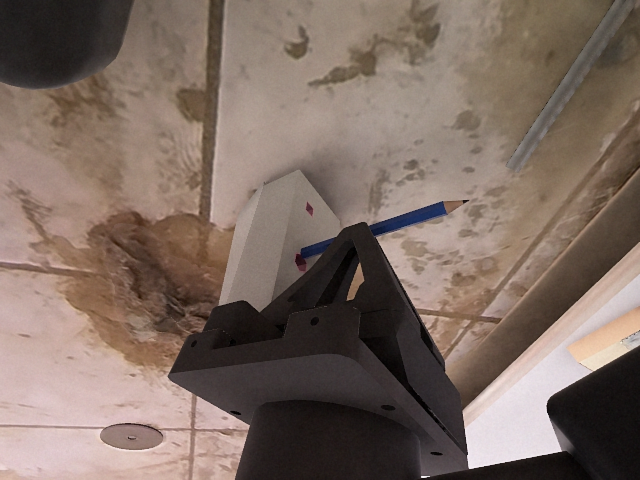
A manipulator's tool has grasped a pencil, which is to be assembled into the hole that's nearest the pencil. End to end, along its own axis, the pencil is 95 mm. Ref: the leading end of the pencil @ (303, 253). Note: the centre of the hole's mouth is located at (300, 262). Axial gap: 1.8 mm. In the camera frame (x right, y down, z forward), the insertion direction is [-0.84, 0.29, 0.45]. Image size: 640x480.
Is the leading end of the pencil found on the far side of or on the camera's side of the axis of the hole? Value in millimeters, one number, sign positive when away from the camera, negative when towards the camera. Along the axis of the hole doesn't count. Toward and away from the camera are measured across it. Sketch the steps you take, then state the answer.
Leading end at (303, 253), hole at (300, 262)
Gap along the axis ≈ 1.8 mm
Pushed straight in, it lands at (301, 254)
Its miss has a component of 2.6 px away from the camera
Scale that way ≈ 0.86 px/mm
Offset = 2.6 / 0.86 = 3.0 mm
Answer: 3.0
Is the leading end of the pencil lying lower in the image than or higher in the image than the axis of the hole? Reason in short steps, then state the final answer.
Leading end at (303, 253), hole at (300, 262)
Gap along the axis ≈ 1.8 mm
Pushed straight in, it lands at (301, 254)
Its miss has a component of 7.5 px up in the image
Scale that way ≈ 1.67 px/mm
Offset = 7.5 / 1.67 = 4.5 mm
Answer: higher
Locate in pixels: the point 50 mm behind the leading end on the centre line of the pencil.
(380, 228)
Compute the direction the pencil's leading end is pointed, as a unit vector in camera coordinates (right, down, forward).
[-0.84, 0.28, 0.46]
